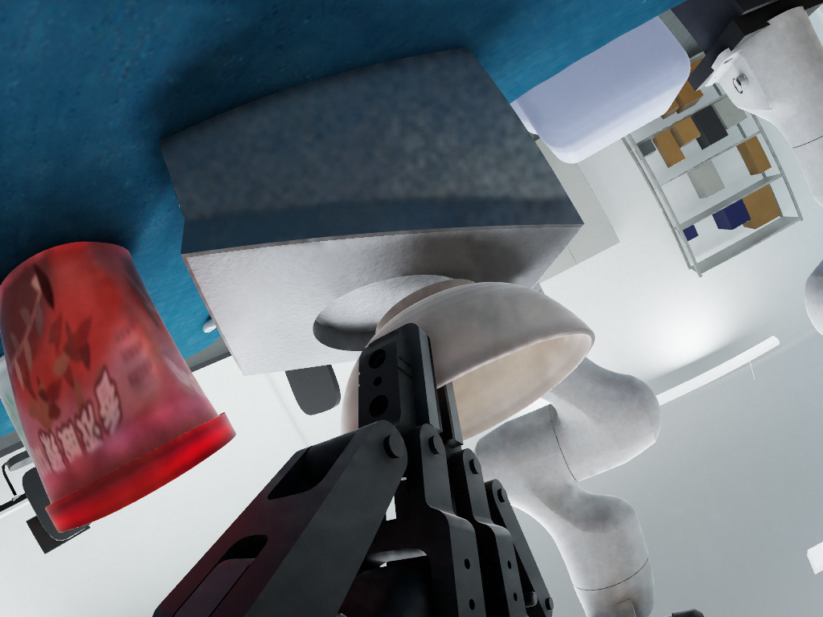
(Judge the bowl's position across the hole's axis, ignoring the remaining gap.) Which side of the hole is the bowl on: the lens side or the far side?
the lens side
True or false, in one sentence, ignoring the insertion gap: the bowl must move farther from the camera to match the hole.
True, it must move farther from the camera.
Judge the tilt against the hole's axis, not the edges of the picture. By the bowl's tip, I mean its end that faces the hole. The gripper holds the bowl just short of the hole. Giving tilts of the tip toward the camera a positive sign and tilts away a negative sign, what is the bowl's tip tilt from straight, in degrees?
-5°
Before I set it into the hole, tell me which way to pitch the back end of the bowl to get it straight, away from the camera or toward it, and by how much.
Away from the camera by 5°
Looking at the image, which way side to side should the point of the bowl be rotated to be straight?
Right
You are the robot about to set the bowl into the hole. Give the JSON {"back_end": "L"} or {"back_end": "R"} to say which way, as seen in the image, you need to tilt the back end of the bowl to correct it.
{"back_end": "L"}
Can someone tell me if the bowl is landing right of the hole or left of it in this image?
It's landing right of it.
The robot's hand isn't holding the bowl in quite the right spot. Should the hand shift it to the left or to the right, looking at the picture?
It should shift it to the left.
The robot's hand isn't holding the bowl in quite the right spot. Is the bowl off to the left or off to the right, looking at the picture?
It's off to the right.
